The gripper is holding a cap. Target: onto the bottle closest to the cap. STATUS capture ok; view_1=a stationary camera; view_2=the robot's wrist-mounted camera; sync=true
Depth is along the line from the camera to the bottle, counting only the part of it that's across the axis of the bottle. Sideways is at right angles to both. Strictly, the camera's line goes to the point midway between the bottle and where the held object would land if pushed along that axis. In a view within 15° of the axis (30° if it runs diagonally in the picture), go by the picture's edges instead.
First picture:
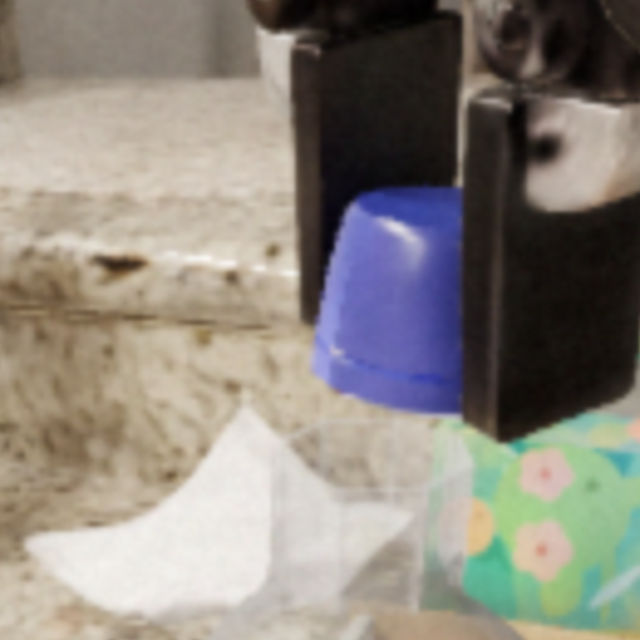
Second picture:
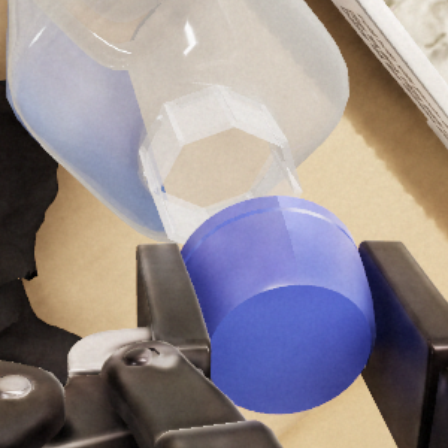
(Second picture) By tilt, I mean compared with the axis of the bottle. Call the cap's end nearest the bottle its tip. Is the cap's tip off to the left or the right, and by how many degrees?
The right, 4°
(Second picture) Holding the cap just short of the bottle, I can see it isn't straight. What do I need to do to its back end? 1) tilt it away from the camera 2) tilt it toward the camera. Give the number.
2
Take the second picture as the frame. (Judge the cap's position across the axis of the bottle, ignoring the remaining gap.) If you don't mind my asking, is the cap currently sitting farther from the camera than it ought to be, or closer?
farther
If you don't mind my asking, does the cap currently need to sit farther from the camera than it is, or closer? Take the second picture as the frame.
closer
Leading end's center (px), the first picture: [431, 378]
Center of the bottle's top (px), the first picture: [369, 453]
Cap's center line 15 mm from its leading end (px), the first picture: [450, 262]
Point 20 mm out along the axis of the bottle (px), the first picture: [377, 294]
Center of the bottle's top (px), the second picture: [227, 190]
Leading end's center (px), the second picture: [264, 273]
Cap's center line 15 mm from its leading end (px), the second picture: [281, 326]
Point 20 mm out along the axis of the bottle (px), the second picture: [252, 246]
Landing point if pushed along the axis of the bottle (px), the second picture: [257, 257]
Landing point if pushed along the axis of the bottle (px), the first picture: [428, 417]
